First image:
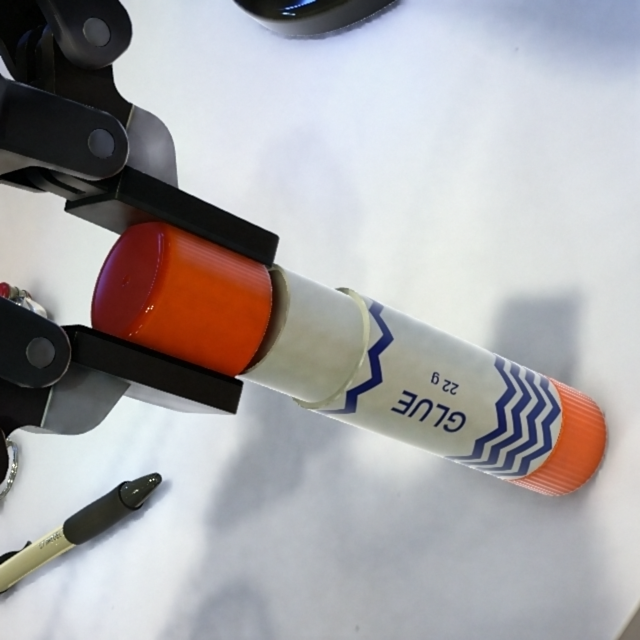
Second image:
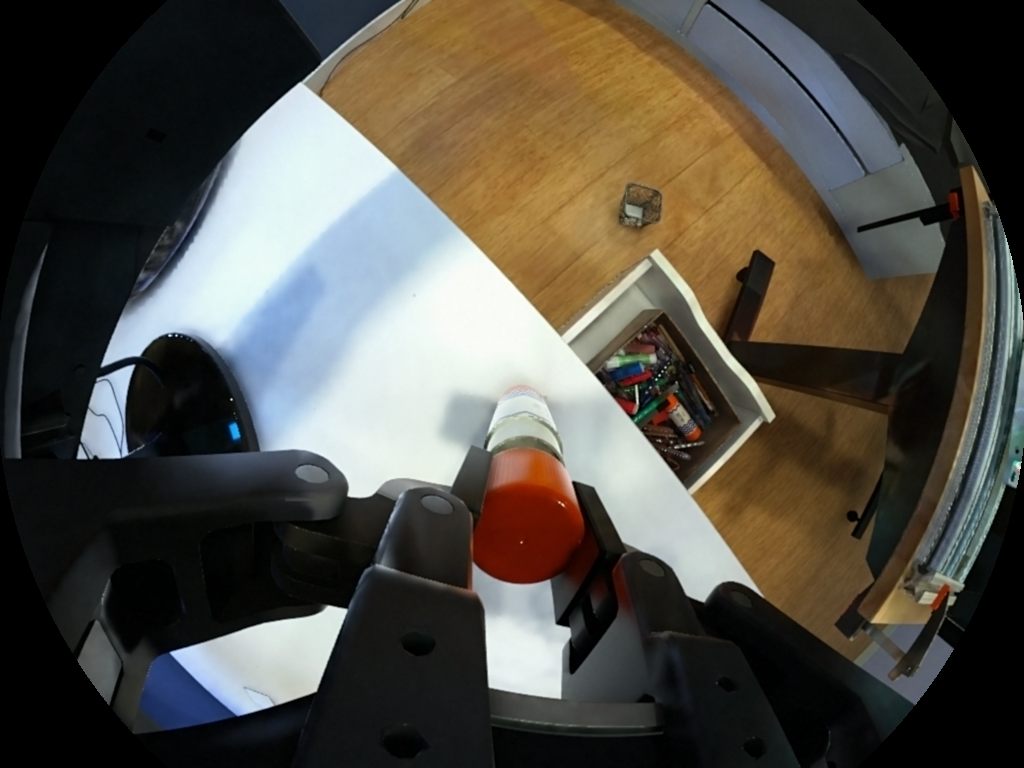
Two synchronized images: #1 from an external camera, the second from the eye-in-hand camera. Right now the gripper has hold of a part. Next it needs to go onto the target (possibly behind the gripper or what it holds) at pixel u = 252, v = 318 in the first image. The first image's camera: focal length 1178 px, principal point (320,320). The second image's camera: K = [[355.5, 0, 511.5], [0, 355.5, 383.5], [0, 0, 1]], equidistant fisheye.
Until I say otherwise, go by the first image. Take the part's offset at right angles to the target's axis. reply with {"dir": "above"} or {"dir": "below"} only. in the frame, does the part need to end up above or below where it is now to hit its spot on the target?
{"dir": "above"}

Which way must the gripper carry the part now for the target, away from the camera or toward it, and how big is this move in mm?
Toward the camera, 4 mm.

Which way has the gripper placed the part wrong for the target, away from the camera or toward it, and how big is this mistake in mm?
Away from the camera, 4 mm.

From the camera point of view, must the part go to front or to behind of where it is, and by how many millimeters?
To front, 4 mm
